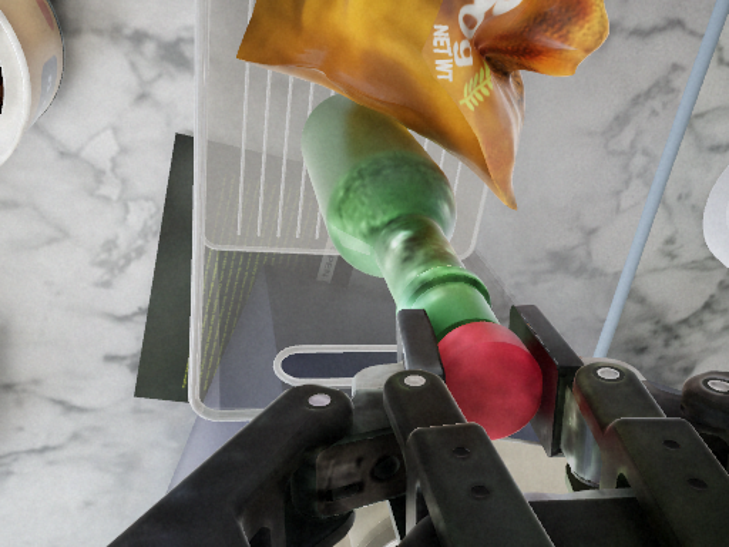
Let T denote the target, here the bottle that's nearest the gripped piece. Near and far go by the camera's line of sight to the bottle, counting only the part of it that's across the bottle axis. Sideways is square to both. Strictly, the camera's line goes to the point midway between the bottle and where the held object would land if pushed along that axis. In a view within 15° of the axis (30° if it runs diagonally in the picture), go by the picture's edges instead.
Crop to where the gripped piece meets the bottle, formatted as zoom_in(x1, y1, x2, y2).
zoom_in(380, 270, 570, 460)
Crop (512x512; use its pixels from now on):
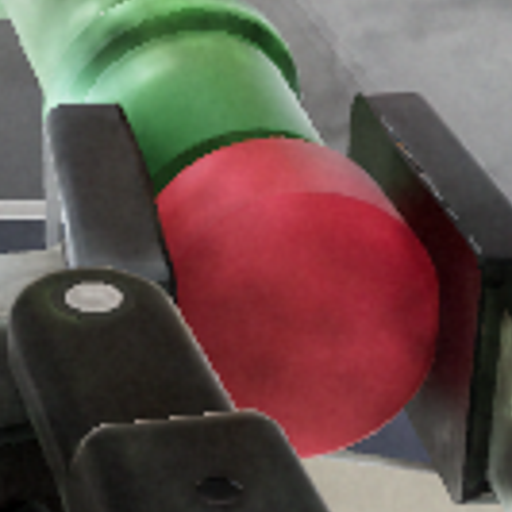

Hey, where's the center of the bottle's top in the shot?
(237, 226)

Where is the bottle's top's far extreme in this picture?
(279, 302)

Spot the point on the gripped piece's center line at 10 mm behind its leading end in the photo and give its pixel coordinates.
(291, 314)

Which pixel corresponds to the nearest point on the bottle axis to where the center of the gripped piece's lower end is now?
(259, 267)

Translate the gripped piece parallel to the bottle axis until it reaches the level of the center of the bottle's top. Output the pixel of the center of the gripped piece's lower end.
(241, 223)

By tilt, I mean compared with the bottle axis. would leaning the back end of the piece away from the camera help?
yes

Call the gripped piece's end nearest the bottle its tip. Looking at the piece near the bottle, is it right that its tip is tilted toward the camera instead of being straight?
No

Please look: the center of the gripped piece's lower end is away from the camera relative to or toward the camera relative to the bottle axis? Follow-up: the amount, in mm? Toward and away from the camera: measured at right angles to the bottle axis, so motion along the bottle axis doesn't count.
0 mm
